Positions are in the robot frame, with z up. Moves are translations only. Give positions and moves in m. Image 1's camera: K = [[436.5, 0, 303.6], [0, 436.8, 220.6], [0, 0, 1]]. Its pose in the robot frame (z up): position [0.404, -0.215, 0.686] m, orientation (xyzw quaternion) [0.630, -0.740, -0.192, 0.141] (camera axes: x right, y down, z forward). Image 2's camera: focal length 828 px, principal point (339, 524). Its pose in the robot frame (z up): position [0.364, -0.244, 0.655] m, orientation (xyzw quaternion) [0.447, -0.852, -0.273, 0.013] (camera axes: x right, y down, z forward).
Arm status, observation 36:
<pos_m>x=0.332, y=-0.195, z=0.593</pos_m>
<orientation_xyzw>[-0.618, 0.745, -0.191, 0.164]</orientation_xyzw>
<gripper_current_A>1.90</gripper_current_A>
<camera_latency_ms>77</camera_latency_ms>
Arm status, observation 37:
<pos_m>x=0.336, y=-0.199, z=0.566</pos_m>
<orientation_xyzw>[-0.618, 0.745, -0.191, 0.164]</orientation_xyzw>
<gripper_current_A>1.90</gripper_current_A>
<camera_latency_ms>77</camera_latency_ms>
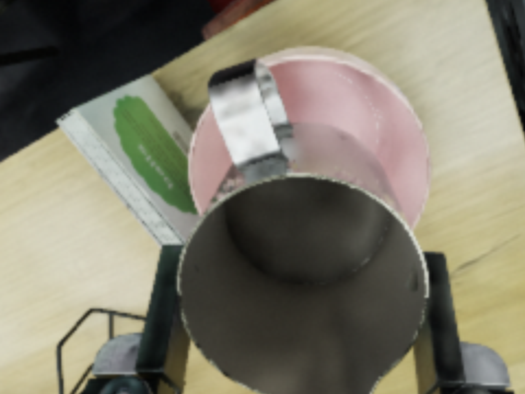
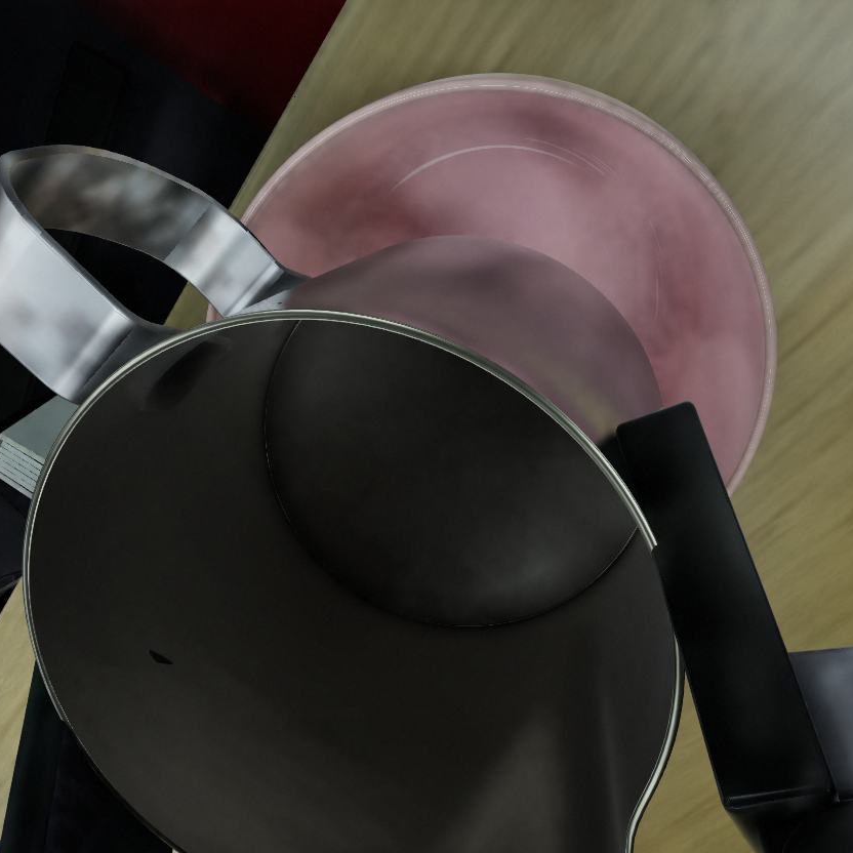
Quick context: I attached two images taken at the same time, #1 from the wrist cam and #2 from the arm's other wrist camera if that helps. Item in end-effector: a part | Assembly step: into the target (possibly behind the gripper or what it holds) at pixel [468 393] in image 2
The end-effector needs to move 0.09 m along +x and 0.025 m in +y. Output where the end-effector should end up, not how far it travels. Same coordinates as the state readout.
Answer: x=0.426, y=-0.174, z=0.566
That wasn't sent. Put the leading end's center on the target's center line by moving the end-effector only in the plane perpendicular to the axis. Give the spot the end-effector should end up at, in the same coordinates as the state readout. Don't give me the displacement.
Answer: x=0.335, y=-0.199, z=0.566
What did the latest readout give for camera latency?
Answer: 77 ms
